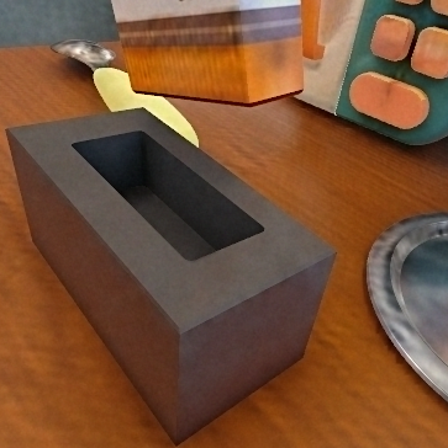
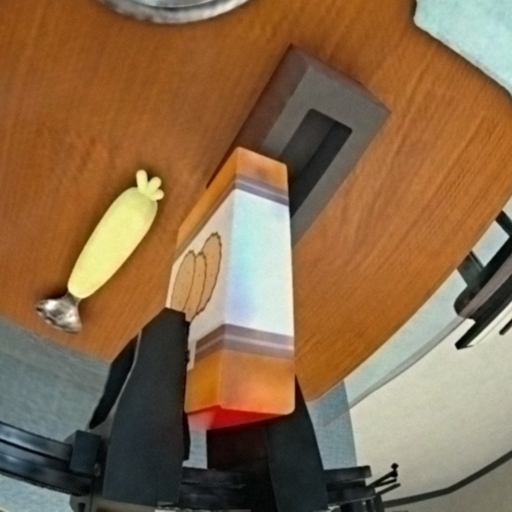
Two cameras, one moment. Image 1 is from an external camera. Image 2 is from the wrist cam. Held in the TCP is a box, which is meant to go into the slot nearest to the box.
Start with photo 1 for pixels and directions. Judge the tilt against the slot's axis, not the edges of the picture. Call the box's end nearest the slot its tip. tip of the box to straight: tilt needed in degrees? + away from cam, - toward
+11.9°
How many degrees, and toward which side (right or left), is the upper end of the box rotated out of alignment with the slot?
11.8° to the left
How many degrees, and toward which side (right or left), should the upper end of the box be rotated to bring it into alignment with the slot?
11.8° to the right
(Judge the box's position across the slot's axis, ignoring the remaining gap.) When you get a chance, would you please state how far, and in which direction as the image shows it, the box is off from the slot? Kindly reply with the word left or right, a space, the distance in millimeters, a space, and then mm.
right 10.4 mm
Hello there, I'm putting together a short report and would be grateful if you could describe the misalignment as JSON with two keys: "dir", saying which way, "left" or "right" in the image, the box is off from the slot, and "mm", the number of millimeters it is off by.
{"dir": "right", "mm": 10.4}
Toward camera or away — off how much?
22.2 mm away from the camera.
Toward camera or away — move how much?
22.2 mm toward the camera.
